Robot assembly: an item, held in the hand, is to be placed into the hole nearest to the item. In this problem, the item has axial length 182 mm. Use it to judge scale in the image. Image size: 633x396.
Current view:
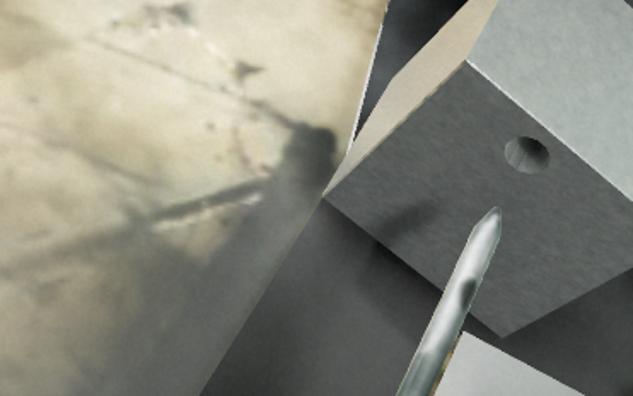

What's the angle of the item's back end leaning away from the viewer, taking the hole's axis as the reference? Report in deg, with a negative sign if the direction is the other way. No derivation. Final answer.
-9

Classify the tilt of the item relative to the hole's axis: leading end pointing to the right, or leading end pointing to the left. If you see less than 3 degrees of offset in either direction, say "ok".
ok

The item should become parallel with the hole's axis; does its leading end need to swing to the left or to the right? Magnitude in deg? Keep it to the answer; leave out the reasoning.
1 degree right

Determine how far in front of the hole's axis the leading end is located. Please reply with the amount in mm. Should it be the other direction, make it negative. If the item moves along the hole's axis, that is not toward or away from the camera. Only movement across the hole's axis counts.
2.2

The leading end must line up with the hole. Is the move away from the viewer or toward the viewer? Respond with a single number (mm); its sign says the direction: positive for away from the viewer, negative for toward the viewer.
2.2
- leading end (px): [497, 210]
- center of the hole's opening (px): [527, 155]
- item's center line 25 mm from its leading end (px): [466, 278]
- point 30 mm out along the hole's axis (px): [483, 243]
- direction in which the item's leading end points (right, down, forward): [0.41, -0.72, 0.56]
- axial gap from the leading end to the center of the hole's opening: 21.3 mm
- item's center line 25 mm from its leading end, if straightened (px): [458, 288]
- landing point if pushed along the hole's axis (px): [528, 148]
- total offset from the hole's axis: 2.3 mm
